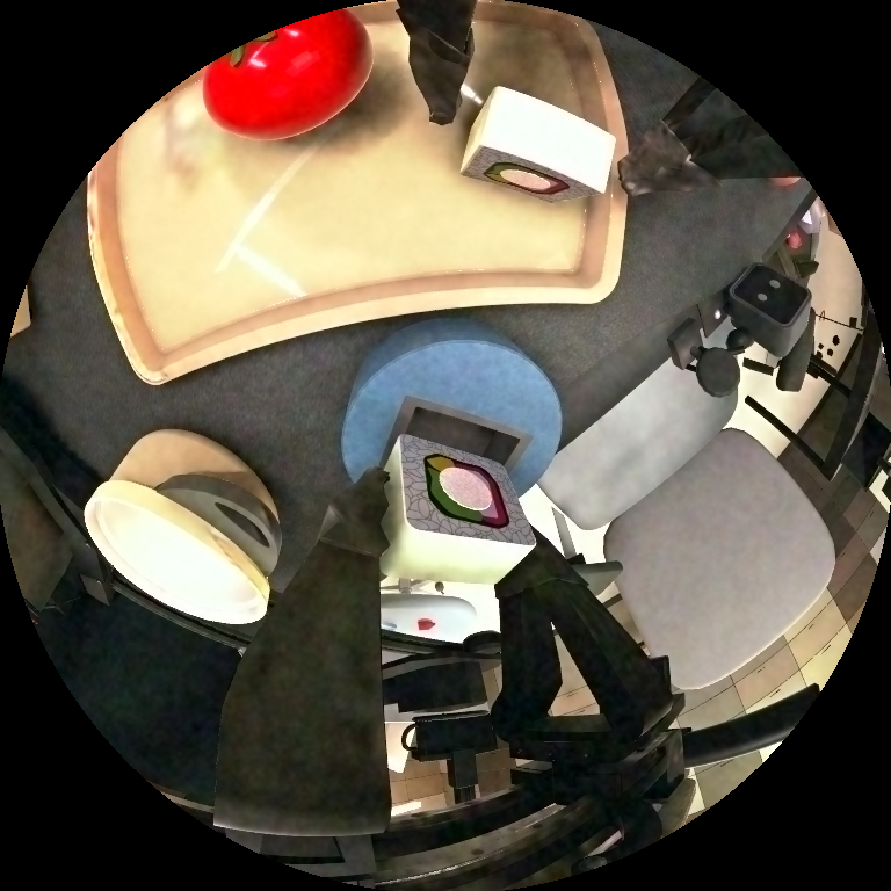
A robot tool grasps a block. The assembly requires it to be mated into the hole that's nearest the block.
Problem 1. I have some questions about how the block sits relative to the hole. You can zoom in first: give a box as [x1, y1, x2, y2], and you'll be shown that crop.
[270, 250, 580, 560]
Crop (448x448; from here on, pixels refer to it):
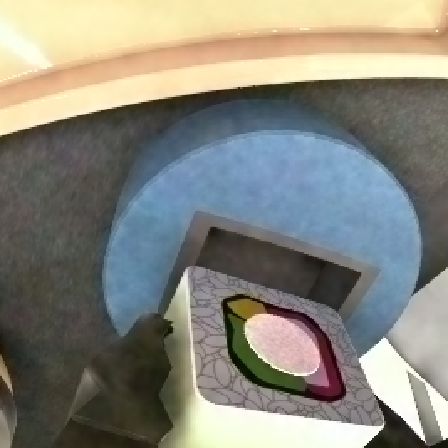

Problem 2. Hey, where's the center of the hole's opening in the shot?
(270, 291)

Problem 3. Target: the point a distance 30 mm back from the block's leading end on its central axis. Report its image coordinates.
(268, 429)

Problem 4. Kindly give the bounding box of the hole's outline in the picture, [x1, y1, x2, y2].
[175, 225, 363, 343]

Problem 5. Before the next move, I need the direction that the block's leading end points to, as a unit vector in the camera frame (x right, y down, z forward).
[-0.15, -0.59, 0.79]

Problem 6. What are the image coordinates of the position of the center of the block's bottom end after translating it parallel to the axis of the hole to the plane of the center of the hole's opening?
(238, 282)

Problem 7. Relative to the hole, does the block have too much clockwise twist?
Yes.

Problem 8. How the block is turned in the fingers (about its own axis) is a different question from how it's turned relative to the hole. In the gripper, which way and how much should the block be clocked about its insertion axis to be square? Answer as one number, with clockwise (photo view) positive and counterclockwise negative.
4.6°

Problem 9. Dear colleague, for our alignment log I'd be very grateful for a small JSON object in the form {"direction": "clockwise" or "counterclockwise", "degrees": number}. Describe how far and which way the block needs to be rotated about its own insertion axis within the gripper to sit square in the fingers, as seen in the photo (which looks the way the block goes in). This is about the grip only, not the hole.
{"direction": "clockwise", "degrees": 4.6}

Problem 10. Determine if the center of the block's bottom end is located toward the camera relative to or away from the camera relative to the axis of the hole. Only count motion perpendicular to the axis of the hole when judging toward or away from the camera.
toward

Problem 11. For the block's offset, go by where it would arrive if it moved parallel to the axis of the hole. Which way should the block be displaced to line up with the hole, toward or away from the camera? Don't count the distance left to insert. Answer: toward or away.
away

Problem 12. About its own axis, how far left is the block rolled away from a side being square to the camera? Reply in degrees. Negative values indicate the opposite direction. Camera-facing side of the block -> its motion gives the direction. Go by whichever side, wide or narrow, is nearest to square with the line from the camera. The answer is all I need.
-33.6

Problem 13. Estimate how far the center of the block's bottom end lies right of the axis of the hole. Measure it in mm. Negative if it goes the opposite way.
-7.5

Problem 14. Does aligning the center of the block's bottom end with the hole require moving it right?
yes

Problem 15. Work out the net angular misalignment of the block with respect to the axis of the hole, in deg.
0.3°

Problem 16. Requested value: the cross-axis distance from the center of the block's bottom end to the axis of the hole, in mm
9.3 mm
